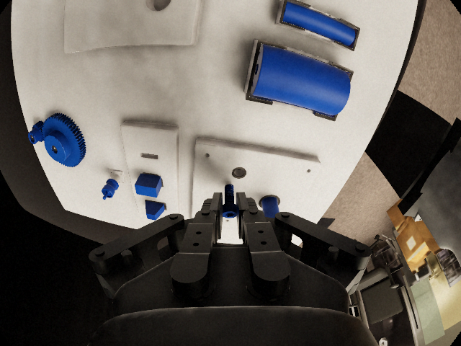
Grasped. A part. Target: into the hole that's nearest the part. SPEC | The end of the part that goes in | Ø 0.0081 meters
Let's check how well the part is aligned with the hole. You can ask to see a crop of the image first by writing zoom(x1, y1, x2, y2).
zoom(180, 130, 280, 230)
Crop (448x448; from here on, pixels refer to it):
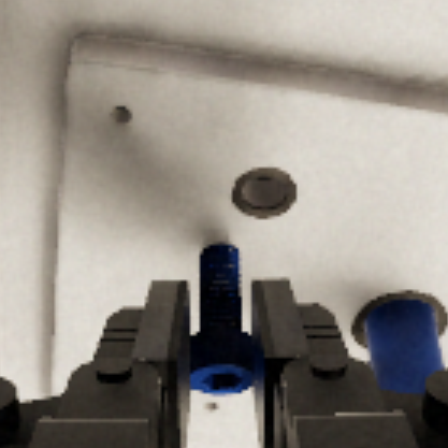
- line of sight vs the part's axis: 55°

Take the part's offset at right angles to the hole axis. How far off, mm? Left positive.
9 mm

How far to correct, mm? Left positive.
-9 mm
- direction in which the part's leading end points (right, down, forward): [-0.02, -0.78, 0.63]
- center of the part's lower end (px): x=219, y=253
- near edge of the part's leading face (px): x=219, y=241
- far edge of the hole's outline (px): x=264, y=211
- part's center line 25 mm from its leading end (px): x=221, y=364
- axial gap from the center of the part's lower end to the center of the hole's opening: 3 mm
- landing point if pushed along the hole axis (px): x=219, y=242
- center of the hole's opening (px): x=264, y=193
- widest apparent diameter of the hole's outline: 46 px
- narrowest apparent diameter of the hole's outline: 35 px

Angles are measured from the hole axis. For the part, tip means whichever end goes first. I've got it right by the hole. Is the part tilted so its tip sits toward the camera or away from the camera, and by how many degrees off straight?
Tip toward the camera, 12°

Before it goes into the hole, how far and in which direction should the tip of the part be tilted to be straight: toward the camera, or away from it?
12° away from the camera

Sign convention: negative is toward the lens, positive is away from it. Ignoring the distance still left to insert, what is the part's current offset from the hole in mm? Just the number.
13

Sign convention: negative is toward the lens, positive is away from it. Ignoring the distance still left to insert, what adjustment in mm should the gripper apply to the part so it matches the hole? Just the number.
-13
